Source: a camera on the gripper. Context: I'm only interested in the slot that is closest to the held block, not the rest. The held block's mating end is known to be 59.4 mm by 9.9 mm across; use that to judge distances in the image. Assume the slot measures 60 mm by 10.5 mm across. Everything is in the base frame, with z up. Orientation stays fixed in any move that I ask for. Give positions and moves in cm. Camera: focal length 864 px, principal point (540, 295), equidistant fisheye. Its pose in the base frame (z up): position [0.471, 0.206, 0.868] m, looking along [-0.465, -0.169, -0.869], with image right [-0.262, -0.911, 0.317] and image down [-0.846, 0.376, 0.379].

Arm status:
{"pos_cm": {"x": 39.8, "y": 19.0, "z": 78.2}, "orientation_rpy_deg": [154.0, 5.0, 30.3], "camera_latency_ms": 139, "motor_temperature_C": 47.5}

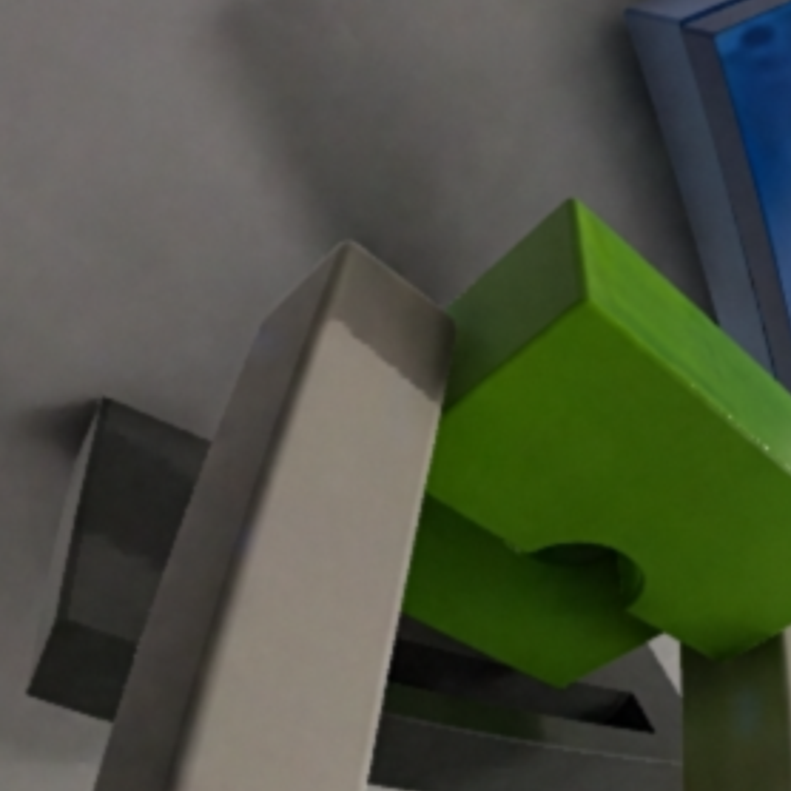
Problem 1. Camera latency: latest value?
139 ms
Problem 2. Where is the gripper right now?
{"x": 39.8, "y": 19.0, "z": 78.2}
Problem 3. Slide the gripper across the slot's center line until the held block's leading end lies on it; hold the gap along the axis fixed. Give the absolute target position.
{"x": 38.2, "y": 17.7, "z": 78.8}
